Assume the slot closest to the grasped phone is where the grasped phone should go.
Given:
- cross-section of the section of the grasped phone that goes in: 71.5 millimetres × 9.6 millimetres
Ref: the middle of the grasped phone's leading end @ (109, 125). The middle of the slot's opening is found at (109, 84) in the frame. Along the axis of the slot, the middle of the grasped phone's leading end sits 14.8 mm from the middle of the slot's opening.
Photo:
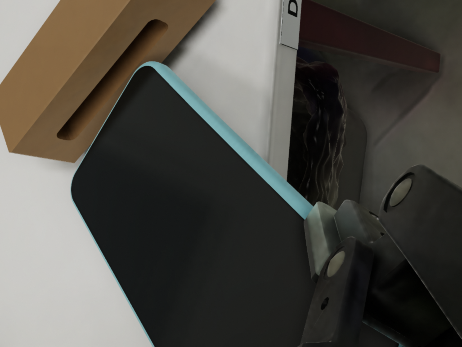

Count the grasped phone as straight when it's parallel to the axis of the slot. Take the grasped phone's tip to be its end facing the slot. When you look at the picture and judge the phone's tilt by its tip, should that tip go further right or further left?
The tip should go further right.

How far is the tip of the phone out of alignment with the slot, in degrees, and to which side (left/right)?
7.6 degrees, left

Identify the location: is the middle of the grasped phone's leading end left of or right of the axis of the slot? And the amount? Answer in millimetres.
left, 7.9 mm

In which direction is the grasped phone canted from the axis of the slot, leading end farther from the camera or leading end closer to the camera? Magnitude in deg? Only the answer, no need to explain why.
farther, 12.1 deg

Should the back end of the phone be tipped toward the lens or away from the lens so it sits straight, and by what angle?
Away from the lens, 12.1°
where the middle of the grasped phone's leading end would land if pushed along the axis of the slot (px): (97, 100)

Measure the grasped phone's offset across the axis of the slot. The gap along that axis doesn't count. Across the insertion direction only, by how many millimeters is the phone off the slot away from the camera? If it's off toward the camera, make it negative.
+6.6 mm

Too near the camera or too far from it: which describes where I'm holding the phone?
Too far from it.
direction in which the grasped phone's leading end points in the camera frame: [-0.49, -0.54, 0.69]
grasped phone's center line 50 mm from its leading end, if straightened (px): (155, 221)
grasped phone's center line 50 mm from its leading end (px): (164, 198)
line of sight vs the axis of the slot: 49.0 deg
